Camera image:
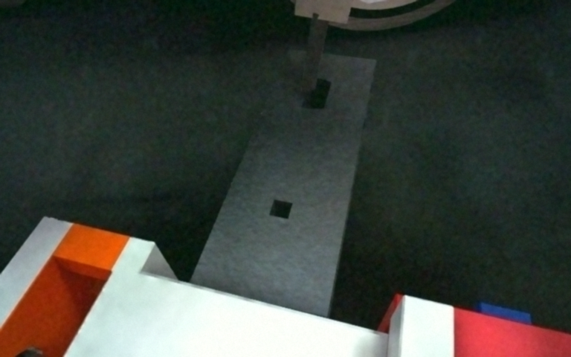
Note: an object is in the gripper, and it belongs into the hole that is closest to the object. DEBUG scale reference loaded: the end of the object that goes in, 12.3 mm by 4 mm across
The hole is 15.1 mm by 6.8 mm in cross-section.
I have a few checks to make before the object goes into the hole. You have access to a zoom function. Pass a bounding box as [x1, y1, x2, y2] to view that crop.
[240, 0, 420, 180]
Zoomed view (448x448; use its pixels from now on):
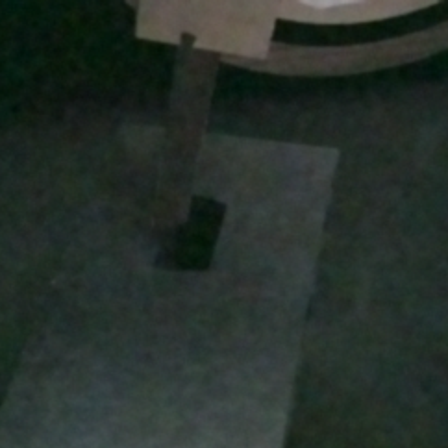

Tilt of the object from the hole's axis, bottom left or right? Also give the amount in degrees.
Left, 5°

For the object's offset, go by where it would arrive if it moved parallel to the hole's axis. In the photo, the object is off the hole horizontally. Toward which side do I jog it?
The right side

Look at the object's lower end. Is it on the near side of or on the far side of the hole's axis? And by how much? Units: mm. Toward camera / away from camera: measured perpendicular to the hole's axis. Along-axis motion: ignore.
0 mm

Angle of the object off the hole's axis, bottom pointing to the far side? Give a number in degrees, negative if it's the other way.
16
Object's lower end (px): [172, 203]
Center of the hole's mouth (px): [191, 232]
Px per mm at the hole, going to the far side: 5.2
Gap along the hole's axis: 4 mm
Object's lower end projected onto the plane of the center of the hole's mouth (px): [171, 230]
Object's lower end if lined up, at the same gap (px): [193, 205]
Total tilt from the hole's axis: 17°
